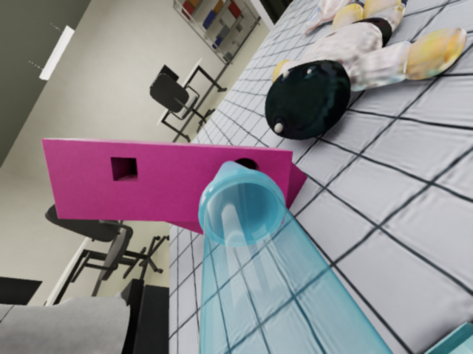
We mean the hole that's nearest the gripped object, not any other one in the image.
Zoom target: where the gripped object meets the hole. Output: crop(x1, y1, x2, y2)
crop(150, 90, 290, 230)
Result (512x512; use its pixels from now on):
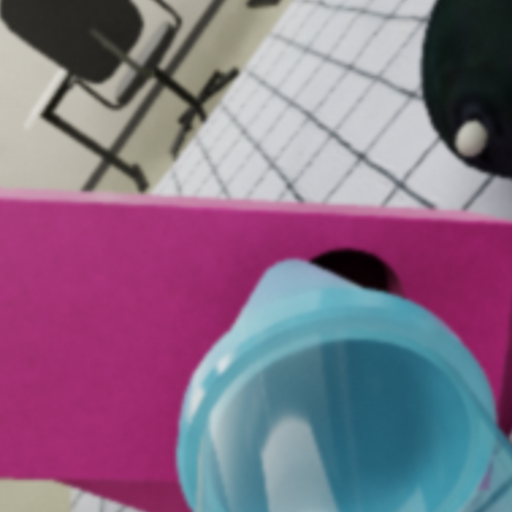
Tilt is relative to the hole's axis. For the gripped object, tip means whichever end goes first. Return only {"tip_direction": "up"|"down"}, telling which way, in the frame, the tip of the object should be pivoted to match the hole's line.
{"tip_direction": "down"}
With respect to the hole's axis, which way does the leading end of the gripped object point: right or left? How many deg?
6° left
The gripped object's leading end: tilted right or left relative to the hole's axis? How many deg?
6° left
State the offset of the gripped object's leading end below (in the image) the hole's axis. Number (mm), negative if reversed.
-4
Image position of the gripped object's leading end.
(292, 290)
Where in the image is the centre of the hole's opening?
(345, 308)
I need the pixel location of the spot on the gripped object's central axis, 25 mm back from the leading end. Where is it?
(313, 359)
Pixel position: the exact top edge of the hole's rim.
(346, 248)
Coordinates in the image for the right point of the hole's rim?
(405, 308)
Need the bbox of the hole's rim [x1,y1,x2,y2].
[285, 248, 405, 365]
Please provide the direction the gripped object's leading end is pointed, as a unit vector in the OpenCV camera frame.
[-0.15, -0.41, 0.90]
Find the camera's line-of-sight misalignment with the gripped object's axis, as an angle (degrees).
23
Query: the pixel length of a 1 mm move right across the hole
5.7
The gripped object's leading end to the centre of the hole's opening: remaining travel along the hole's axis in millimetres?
Hard to tell when looking along the axis: probably 0 to 4 mm. A side view would help.
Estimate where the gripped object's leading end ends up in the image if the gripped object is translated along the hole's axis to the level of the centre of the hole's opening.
(292, 288)
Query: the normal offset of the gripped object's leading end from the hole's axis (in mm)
10
